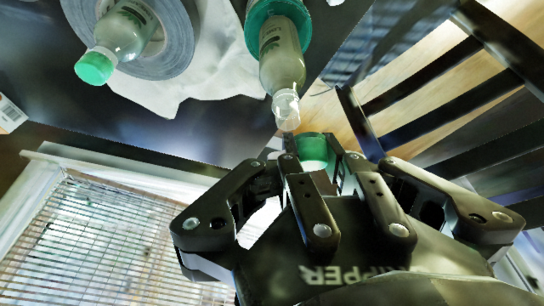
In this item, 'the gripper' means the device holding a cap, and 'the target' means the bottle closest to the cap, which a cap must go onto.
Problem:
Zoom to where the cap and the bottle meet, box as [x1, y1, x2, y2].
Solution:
[250, 80, 350, 180]
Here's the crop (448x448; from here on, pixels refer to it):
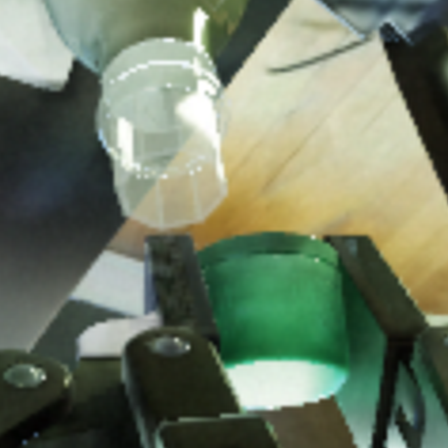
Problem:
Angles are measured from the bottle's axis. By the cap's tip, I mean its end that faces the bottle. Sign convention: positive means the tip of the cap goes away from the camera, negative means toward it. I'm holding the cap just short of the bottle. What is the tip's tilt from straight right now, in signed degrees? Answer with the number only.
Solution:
-15
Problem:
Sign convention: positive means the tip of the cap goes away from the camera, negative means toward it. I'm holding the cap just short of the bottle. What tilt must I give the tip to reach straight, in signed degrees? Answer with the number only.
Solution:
15
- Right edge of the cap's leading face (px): (338, 260)
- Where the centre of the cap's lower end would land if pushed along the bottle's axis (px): (242, 173)
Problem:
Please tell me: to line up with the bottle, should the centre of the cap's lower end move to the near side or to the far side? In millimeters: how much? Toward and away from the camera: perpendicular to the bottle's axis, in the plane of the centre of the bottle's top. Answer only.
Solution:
1 mm to the far side
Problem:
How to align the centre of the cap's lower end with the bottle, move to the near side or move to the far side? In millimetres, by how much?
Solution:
1 mm to the far side
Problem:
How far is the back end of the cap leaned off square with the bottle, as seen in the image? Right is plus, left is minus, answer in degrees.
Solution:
-4°
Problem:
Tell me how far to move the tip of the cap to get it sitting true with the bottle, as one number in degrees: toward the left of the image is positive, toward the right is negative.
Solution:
4°
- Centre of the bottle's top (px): (171, 189)
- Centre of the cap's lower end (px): (260, 267)
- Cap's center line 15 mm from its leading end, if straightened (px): (273, 338)
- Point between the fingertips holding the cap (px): (252, 285)
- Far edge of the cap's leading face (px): (264, 298)
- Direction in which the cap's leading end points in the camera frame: [-0.01, -0.92, 0.39]
